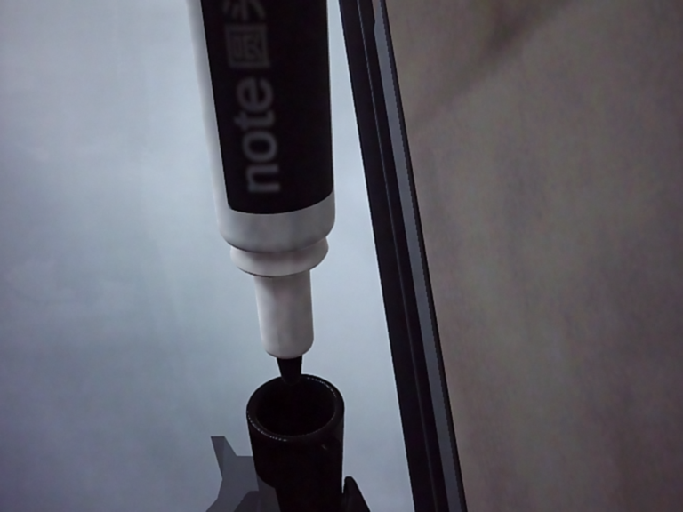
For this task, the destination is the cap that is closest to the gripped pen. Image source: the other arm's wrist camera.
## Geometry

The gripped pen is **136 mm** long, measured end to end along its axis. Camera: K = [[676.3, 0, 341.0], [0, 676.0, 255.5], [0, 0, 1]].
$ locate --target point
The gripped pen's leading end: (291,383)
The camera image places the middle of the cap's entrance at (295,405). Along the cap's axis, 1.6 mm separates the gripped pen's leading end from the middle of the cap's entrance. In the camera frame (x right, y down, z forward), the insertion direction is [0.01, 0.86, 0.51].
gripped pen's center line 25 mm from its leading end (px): (278,235)
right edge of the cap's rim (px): (335,402)
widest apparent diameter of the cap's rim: 81 px
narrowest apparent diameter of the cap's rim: 56 px
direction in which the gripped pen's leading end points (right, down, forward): [0.03, 0.86, 0.51]
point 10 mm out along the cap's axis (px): (292,350)
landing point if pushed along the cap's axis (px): (292,391)

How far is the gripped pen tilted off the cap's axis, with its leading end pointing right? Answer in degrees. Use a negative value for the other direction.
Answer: 1

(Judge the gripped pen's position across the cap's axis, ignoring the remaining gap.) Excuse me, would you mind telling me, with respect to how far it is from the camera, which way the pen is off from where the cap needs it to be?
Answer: Too far from the camera

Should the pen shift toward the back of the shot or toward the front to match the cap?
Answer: Toward the front

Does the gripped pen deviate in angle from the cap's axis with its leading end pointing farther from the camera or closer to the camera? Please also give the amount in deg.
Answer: 0 deg

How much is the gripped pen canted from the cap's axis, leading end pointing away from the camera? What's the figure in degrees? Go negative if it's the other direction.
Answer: 0

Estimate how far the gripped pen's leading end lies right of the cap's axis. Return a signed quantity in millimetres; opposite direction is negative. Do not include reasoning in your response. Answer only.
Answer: -0.3
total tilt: 1 deg
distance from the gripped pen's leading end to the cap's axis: 2.9 mm
